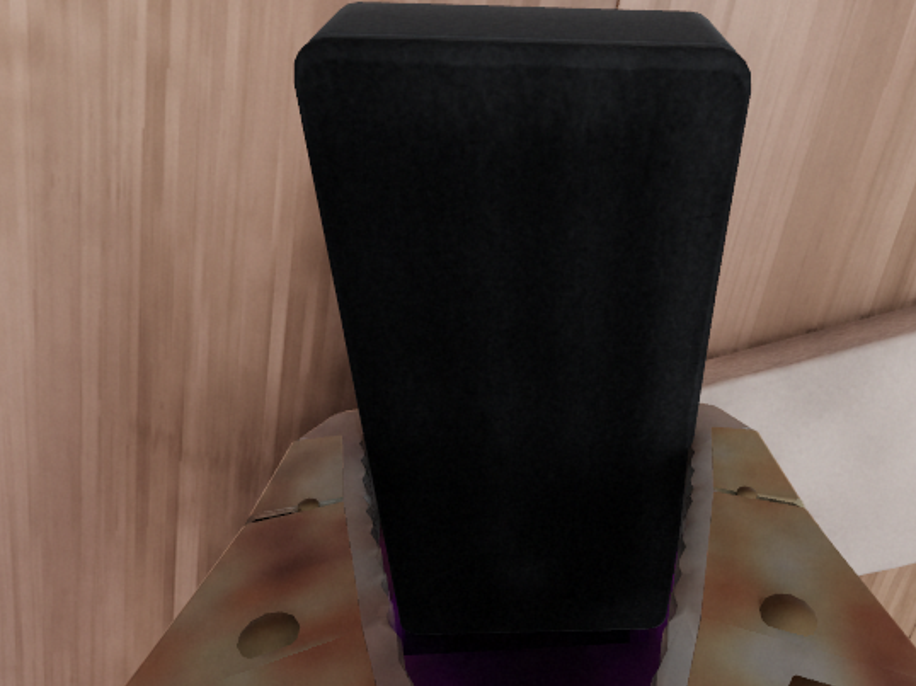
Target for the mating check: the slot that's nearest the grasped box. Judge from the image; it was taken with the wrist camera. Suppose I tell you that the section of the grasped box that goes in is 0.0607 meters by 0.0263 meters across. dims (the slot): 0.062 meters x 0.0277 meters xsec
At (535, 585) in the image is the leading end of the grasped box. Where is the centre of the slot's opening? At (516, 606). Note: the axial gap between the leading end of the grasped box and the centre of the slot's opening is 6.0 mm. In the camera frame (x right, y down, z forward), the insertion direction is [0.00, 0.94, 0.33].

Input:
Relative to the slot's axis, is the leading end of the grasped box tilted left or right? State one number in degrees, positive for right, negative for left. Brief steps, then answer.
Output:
Leading end at (535, 585)
50 mm back along its center line: (534, 438)
If it were straight, that would be at (532, 401)
The difference has a component of 0.7 px right
At about 4.7 px/mm, that's 0.7 / 4.7 = 0.1 mm
Its tail end leans asin(0.1 / 50) = 0° that way
So: 0
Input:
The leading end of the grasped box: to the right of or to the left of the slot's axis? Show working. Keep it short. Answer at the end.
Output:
Leading end at (535, 585), slot at (516, 606)
Gap along the axis ≈ 6.0 mm
Pushed straight in, it lands at (535, 605)
Its miss has a component of 19.0 px right
Scale that way ≈ 4.05 px/mm
Offset = 19.0 / 4.05 = 4.7 mm
So: right
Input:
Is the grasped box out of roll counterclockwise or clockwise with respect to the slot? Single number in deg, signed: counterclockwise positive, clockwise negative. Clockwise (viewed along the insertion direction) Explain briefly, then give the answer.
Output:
Across its leading end, its midline runs from (416, 588) to (652, 582)
Matched to the slot, that would run from (415, 591) to (652, 580)
So it's rolled about 1° clockwise
So: -1
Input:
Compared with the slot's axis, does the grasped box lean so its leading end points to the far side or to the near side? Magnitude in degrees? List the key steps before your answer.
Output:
If it were straight, the grasped box would be seen about 50° from end-on
It's seen about 34° from end-on
Its tail end leans 50 - 34 = 16° to the near side, so its leading end points to the far side
So: far side, 16°
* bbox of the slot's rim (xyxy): [379, 563, 650, 656]
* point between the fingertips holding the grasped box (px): (528, 435)
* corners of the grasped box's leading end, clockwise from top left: (422, 544), (645, 539), (660, 631), (408, 639)
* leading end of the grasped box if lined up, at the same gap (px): (516, 586)
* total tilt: 16°
